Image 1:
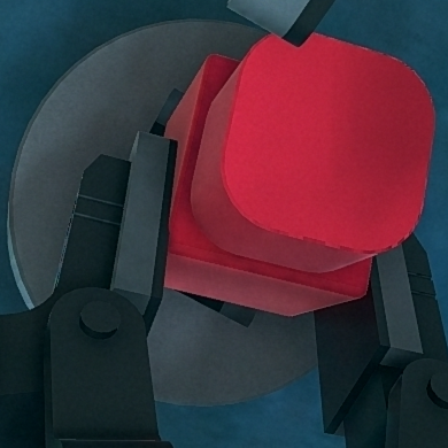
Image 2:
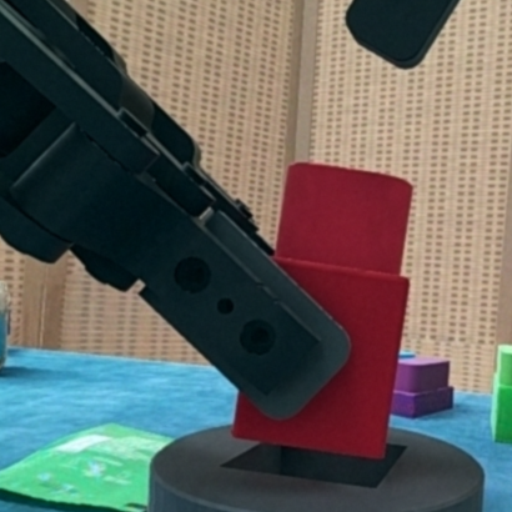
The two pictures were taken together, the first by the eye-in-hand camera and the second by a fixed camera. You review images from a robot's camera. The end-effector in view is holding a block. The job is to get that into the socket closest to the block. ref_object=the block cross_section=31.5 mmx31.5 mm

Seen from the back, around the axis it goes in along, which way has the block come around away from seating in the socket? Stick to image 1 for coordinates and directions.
Counterclockwise
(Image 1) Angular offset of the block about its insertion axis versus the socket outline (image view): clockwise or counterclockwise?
counterclockwise
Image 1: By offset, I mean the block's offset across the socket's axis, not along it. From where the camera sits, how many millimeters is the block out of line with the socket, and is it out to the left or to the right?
2.5 mm, to the right
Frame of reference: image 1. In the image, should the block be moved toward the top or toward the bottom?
Top
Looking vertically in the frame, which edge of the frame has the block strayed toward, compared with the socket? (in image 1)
The bottom edge
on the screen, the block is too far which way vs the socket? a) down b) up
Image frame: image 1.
a
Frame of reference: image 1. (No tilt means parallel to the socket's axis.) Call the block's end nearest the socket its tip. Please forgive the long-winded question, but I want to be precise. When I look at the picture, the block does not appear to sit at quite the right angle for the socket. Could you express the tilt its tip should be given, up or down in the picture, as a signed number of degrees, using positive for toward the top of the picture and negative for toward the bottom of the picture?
+5.3°
